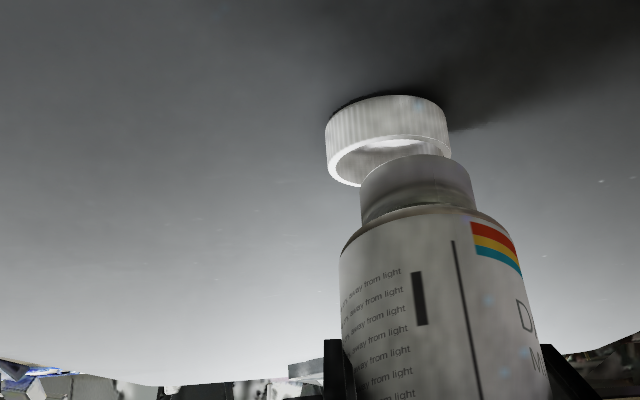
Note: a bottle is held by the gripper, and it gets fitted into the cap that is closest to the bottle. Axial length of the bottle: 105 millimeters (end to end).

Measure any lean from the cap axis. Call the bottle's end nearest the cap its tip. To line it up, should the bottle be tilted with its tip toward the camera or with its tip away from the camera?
Tilt it 15.7° with its tip toward the camera.

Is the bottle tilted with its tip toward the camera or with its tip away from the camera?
It's tilted 15.7° with its tip away from the camera.

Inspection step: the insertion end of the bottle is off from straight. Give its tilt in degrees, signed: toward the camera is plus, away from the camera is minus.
-15.7°

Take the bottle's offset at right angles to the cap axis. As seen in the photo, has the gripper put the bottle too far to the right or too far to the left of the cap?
It has put it too far to the right.

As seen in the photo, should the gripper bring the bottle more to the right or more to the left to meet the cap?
It should bring it more to the left.
